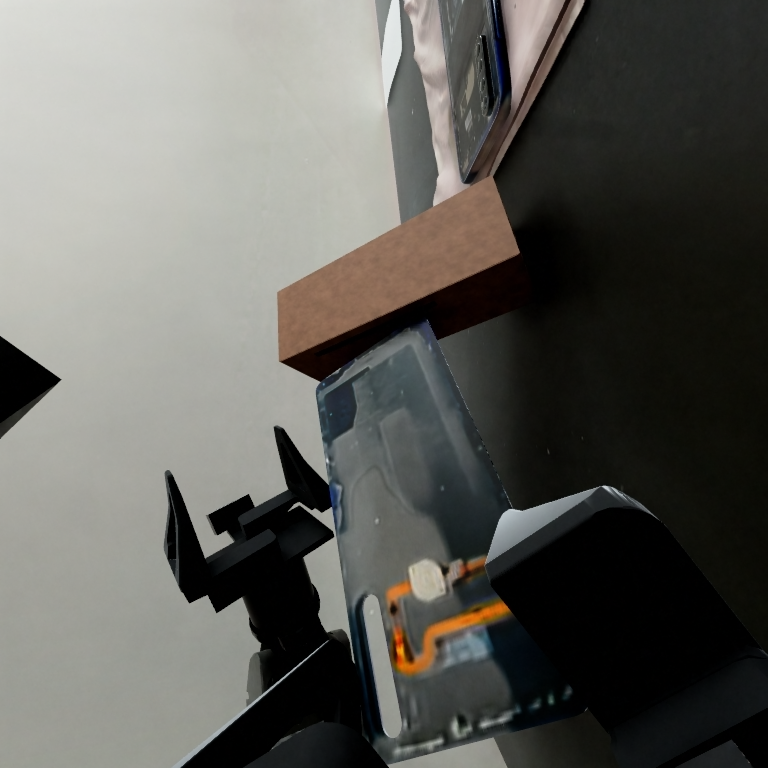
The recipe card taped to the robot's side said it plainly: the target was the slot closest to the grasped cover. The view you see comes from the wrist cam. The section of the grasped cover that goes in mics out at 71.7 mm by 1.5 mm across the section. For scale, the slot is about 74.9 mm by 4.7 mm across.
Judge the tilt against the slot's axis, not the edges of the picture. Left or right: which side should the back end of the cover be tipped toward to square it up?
Left

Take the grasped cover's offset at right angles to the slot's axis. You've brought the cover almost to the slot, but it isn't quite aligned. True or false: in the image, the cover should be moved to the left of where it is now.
False

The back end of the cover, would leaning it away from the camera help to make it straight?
Yes

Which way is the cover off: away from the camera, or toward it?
away
